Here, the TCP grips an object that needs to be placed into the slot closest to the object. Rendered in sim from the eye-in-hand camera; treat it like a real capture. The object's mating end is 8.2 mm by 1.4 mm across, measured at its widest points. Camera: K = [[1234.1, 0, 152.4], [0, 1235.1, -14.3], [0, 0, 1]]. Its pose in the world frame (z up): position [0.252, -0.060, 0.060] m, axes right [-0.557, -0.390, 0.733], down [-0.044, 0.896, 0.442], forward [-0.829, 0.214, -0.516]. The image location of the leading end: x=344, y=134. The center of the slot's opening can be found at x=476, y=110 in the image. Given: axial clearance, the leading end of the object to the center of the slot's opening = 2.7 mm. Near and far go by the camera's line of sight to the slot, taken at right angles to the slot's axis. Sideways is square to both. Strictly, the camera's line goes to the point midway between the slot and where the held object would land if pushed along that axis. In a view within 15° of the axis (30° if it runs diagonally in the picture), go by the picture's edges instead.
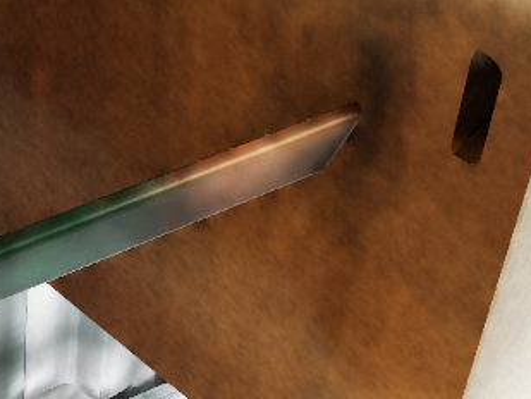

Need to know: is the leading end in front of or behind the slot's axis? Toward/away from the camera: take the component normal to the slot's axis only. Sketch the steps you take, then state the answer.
Leading end at x=344, y=134, slot at x=476, y=110
Gap along the axis ≈ 2.7 mm
Pushed straight in, it lands at x=369, y=113
Its miss has a component of 78.7 px away from the viewer
Scale that way ≈ 10.44 px/mm
Offset = 78.7 / 10.44 = 7.5 mm
=> behind
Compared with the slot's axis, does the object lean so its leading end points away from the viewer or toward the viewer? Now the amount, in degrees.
toward, 5 deg
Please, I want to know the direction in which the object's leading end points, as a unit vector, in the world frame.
[-0.82, -0.50, 0.30]
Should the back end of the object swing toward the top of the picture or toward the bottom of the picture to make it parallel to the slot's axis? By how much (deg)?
down, 17 deg
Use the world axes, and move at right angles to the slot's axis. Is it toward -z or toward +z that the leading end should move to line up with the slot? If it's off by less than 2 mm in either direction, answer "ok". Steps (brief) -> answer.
Move toward the bottom of the picture ≈ 4.3 mm, along [-0.22, 0.33, 0.92]
Move away from the viewer ≈ -7.5 mm, along [-0.51, 0.76, -0.40]
z: 4.3 × 0.92 + -7.5 × -0.4 = 7.0 mm
=> +z
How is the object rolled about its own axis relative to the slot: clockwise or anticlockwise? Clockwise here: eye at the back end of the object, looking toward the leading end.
clockwise
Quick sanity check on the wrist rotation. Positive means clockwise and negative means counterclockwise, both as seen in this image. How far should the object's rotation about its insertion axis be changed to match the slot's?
-19°
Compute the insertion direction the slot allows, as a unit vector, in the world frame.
[-0.83, -0.55, 0.00]
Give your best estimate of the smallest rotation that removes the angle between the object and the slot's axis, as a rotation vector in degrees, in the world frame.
[10, -14, 2]
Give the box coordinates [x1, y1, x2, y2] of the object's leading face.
[322, 98, 367, 165]
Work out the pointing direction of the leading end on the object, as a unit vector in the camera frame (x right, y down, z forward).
[0.87, -0.28, 0.42]
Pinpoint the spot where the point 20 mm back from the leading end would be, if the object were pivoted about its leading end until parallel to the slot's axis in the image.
x=130, y=326
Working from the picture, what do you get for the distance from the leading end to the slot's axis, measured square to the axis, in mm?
8.7 mm
